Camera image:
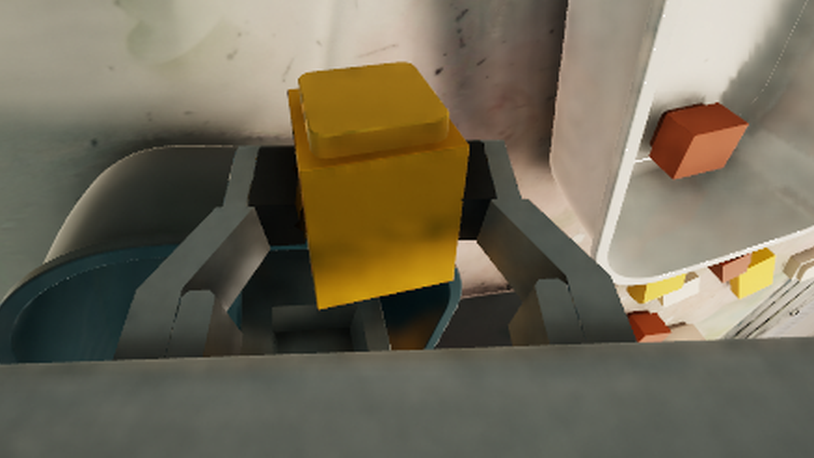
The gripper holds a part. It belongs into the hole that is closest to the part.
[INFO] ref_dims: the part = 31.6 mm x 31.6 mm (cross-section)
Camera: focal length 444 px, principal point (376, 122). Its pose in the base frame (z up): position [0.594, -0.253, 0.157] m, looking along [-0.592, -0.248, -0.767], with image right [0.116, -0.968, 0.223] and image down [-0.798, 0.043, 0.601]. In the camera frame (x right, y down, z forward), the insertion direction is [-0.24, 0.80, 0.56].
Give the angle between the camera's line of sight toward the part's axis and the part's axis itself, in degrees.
42.7
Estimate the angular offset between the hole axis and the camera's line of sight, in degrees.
28.7
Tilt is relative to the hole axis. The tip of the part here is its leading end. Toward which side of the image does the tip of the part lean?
Right
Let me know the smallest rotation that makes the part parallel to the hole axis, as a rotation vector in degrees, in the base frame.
[-1, -6, -13]
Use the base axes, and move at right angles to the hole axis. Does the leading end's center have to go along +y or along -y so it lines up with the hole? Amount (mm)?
1.1 mm +y
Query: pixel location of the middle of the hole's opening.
(321, 347)
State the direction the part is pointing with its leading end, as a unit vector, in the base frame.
[-0.99, -0.11, 0.10]
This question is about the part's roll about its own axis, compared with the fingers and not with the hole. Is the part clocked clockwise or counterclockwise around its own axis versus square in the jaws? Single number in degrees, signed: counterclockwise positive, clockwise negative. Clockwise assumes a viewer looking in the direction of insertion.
+12.0
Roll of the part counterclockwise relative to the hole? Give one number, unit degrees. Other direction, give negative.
+1.3
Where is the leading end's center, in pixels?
(371, 243)
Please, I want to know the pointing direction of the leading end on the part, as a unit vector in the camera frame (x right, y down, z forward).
[0.01, 0.85, 0.53]
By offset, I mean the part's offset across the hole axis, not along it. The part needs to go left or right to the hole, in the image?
Left
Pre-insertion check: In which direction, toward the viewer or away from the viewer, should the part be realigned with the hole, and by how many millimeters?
Away from the viewer, 5.4 mm
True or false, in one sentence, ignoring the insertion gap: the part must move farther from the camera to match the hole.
True, it must move farther from the camera.
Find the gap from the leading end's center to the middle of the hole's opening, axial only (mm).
64.3
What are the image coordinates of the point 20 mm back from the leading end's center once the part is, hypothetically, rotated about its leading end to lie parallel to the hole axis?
(391, 186)
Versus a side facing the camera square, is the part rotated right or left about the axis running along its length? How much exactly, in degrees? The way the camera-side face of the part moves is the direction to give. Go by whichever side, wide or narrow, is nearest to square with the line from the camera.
12.1° right
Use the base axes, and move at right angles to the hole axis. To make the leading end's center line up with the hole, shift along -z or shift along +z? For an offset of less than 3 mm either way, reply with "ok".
-z
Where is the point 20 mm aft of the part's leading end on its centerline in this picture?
(370, 181)
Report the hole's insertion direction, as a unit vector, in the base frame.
[-0.99, 0.12, 0.00]
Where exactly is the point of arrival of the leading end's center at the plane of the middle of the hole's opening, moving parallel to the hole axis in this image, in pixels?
(327, 367)
